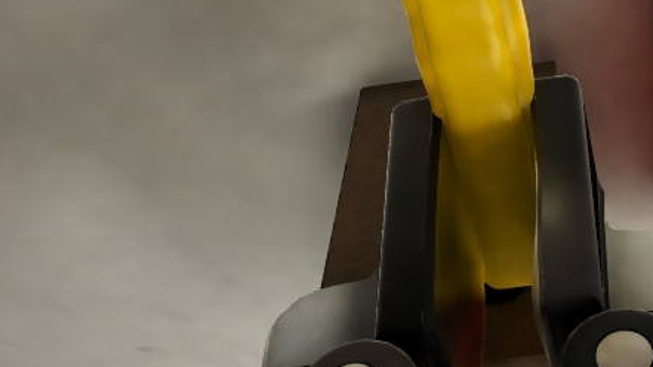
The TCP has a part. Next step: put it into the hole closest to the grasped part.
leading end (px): [521, 266]
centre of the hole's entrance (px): [486, 273]
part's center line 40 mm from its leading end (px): [465, 17]
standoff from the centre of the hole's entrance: 5.0 mm
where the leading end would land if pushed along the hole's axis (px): [526, 288]
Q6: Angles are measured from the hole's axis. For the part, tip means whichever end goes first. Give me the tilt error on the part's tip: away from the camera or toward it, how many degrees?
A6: Toward the camera, 5°
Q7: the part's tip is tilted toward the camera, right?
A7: yes
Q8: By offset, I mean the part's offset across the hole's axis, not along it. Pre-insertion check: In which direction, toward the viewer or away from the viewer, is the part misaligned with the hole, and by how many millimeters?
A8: Toward the viewer, 5.2 mm
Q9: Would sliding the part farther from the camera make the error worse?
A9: No
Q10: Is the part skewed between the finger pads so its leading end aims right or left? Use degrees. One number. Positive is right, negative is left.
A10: 1
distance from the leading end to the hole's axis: 7.6 mm
